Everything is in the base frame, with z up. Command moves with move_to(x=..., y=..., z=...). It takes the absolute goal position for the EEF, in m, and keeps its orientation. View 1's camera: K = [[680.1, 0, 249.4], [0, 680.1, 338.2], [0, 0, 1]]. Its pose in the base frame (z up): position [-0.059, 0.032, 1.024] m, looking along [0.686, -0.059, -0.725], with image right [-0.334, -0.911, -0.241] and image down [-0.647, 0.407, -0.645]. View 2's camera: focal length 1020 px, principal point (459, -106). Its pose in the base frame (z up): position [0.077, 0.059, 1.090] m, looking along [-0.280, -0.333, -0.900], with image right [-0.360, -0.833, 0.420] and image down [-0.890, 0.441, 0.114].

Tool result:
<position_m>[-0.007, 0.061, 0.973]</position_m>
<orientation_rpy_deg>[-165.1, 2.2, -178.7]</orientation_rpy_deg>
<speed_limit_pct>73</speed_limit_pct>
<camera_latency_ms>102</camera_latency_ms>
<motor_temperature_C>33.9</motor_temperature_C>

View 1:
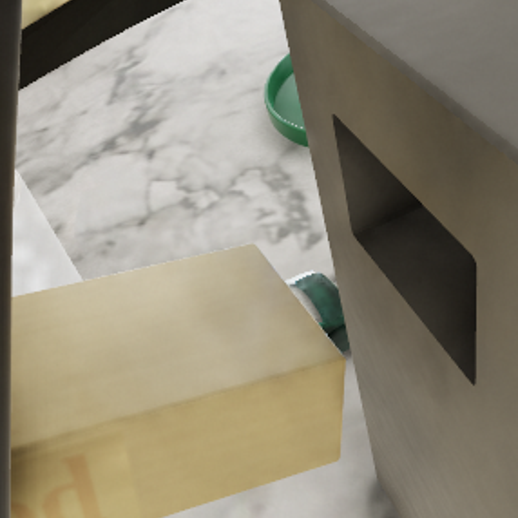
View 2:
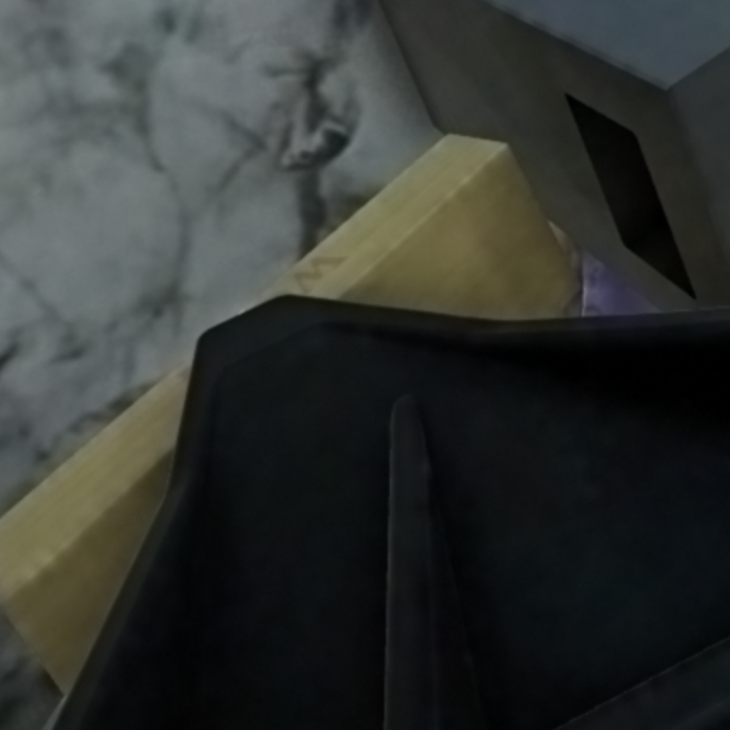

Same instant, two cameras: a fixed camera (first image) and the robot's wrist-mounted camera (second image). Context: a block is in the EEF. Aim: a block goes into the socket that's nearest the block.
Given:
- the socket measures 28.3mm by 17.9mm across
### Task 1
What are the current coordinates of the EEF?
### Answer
[-0.007, 0.061, 0.973]
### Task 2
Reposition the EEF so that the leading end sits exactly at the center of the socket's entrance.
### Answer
move_to(x=-0.009, y=0.048, z=0.983)
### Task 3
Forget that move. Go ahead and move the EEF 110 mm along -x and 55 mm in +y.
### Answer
move_to(x=-0.117, y=0.116, z=0.973)
